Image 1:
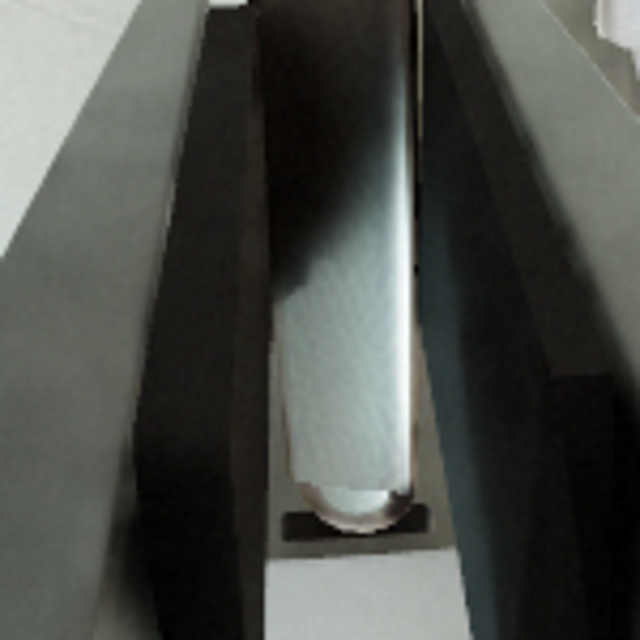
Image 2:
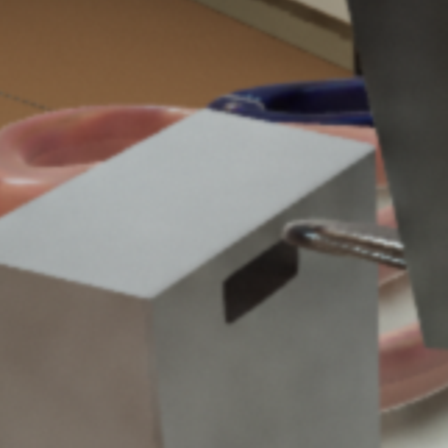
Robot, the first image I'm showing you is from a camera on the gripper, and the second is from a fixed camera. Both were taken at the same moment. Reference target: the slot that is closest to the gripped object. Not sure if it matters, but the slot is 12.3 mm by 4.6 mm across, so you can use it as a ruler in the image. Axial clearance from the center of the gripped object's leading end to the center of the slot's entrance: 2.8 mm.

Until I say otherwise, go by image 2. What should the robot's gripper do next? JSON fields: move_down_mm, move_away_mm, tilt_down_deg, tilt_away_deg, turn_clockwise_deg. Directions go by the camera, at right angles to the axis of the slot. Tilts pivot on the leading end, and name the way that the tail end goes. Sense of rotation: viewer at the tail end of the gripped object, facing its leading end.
{"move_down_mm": 4.9, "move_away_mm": 2.3, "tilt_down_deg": 0, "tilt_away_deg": -1, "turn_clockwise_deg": -19}

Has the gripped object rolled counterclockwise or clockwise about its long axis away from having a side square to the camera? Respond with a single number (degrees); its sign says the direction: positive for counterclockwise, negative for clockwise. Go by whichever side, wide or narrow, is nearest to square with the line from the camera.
9

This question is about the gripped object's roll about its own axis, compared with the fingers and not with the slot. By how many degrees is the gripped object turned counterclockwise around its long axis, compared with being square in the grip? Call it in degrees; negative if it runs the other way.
-18
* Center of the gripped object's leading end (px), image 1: (356, 531)
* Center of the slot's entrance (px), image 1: (356, 522)
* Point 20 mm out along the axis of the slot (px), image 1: (347, 299)
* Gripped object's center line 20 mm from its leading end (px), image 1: (343, 291)
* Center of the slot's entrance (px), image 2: (262, 277)
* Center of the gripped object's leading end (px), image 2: (290, 225)
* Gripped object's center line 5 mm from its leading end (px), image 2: (343, 237)
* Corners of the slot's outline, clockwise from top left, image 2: (222, 280), (297, 228), (299, 274), (225, 329)
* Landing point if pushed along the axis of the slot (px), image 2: (261, 219)
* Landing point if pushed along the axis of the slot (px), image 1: (357, 559)
